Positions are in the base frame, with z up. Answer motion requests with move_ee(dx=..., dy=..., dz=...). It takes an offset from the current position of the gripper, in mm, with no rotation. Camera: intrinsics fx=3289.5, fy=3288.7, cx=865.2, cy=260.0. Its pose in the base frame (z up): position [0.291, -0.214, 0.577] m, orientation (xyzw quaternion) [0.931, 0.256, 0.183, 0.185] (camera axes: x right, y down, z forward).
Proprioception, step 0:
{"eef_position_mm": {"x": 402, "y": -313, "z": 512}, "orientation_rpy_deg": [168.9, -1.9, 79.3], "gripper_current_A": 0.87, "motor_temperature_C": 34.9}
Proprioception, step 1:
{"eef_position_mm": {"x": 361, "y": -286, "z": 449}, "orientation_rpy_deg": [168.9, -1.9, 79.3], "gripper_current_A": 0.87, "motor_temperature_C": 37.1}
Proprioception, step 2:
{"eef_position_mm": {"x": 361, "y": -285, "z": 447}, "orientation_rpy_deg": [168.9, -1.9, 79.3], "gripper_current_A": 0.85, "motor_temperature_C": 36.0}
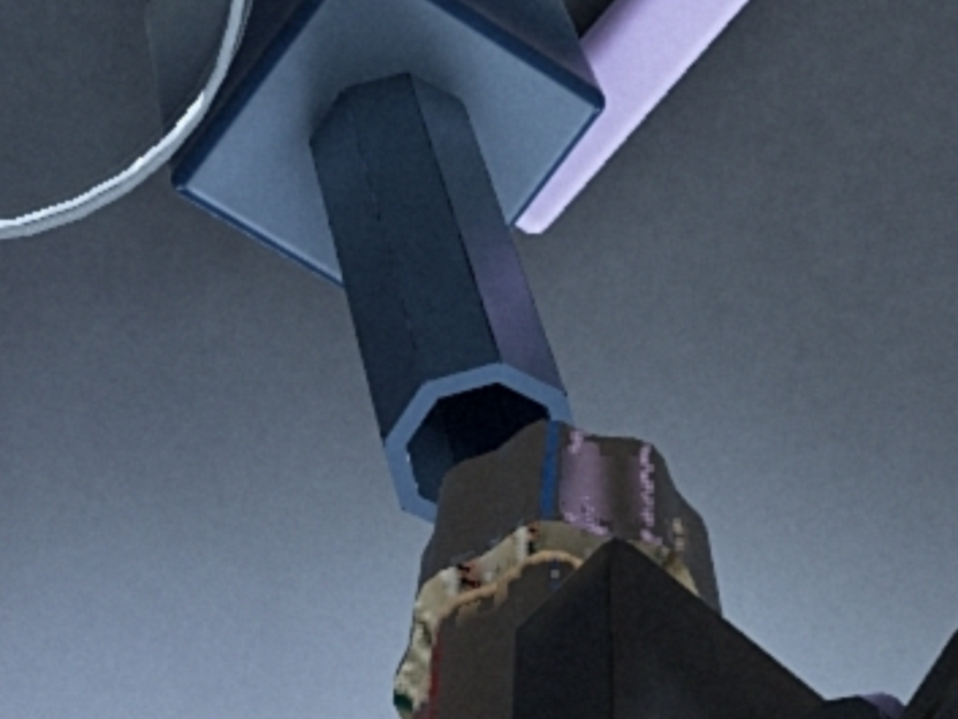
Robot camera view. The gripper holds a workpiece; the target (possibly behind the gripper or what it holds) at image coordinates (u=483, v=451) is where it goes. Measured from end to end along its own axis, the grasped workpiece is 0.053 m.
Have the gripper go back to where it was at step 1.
move_ee(dx=0, dy=-1, dz=2)
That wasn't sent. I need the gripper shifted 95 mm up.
move_ee(dx=0, dy=0, dz=95)
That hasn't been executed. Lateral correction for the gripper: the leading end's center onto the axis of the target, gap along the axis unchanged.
move_ee(dx=3, dy=-7, dz=0)
